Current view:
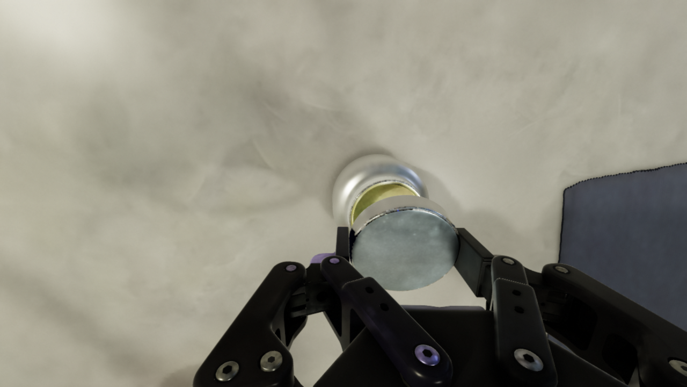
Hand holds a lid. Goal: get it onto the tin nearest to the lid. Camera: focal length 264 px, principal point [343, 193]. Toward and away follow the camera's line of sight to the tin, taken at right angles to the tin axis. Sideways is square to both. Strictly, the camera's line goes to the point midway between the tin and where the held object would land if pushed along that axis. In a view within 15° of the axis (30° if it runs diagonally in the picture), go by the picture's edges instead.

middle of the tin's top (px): [388, 218]
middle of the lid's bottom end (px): [400, 239]
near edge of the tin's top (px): [368, 185]
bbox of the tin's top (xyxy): [348, 179, 427, 253]
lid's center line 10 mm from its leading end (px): [403, 250]
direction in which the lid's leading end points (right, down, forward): [0.02, -0.49, 0.87]
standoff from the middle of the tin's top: 36 mm
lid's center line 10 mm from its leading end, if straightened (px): [405, 246]
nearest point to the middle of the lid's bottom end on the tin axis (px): [401, 239]
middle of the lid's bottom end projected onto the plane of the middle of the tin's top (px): [387, 218]
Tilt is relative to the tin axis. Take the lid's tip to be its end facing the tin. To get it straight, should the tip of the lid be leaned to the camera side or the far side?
Lean it 9.6° to the far side.
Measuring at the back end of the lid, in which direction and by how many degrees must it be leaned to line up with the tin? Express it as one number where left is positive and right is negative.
-11.1°
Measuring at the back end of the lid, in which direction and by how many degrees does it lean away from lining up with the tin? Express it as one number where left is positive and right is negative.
+11.1°
